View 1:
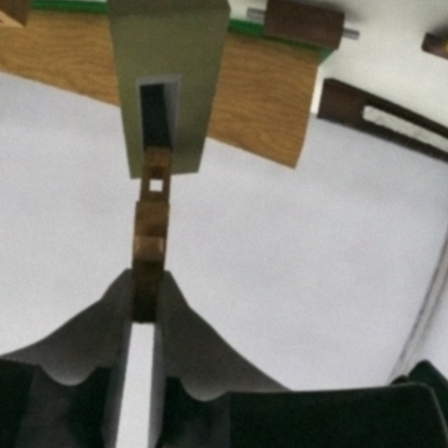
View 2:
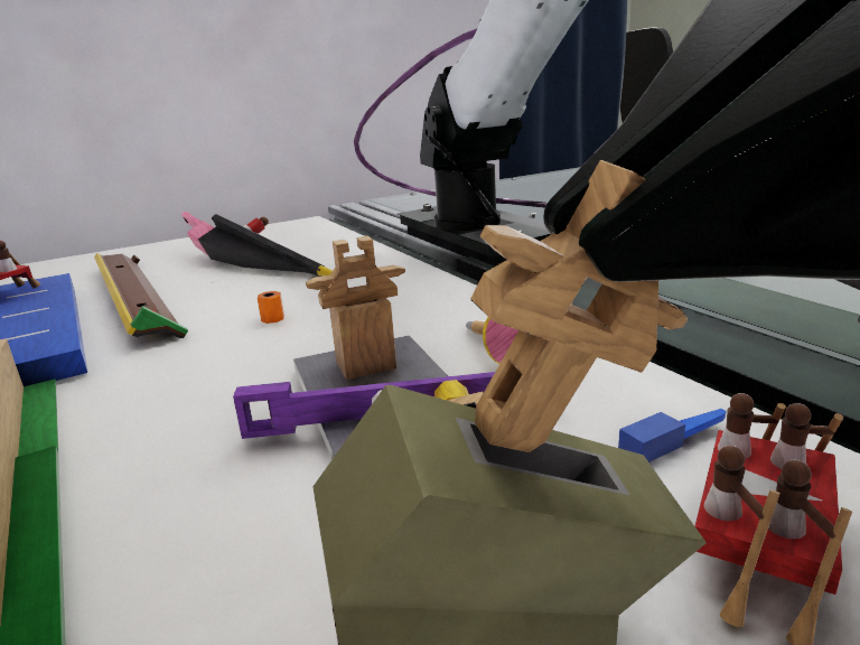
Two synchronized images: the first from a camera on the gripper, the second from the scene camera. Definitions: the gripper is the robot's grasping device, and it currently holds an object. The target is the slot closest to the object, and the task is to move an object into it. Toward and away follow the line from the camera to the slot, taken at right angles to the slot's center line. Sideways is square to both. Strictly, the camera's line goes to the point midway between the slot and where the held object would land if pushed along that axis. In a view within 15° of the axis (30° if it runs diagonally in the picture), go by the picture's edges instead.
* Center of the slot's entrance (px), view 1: [158, 124]
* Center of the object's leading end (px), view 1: [158, 154]
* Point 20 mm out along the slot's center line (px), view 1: [166, 178]
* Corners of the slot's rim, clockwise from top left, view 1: [139, 85], [178, 81], [172, 153], [143, 156]
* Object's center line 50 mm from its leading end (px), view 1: [146, 291]
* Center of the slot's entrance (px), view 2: [548, 458]
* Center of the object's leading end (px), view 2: [501, 438]
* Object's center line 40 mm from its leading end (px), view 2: [595, 279]
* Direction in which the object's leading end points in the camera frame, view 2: [-0.44, 0.86, 0.27]
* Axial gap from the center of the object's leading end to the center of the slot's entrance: 2.2 mm
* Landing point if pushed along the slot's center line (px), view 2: [495, 445]
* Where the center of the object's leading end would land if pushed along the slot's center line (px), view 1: [157, 148]
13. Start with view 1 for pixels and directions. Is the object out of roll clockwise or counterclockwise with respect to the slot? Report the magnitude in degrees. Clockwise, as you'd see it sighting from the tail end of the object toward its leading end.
Clockwise, 1°
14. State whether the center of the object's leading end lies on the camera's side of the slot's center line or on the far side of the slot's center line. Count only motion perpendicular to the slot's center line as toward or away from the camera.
Far side
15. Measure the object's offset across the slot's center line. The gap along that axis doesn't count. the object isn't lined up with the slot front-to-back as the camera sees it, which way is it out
back, away from the camera
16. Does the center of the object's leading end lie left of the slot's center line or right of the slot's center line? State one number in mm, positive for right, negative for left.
-1.5
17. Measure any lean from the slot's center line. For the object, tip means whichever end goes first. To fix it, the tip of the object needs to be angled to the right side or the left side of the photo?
It needs to be angled to the left side.
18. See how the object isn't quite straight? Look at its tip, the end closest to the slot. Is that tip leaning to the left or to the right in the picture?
Right
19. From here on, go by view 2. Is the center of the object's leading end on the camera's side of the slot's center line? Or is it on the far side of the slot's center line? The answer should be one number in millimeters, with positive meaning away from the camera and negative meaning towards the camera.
-13.1
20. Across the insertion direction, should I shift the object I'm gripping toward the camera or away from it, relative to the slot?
I should shift it away from the camera.
